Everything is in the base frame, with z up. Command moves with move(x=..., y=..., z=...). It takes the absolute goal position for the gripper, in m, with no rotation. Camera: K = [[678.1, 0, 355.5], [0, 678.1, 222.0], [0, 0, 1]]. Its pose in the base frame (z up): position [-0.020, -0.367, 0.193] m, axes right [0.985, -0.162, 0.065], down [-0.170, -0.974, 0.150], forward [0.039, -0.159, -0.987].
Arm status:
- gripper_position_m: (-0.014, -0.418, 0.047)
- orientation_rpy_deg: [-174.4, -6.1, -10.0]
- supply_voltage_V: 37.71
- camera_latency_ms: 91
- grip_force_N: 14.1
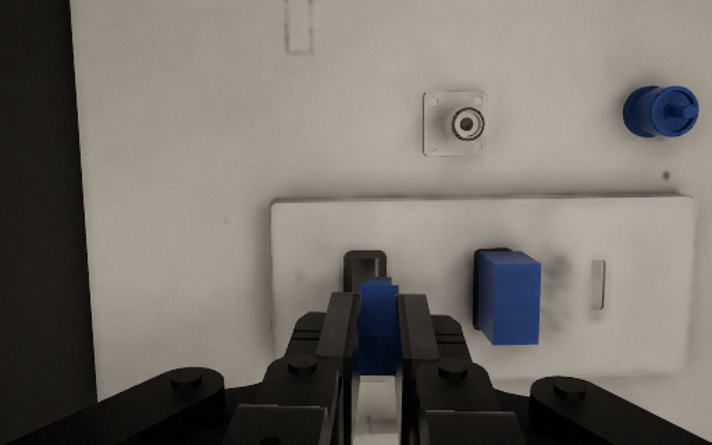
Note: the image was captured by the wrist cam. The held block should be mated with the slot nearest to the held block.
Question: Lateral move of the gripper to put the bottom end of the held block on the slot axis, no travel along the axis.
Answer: move(x=-0.016, y=-0.416, z=0.047)
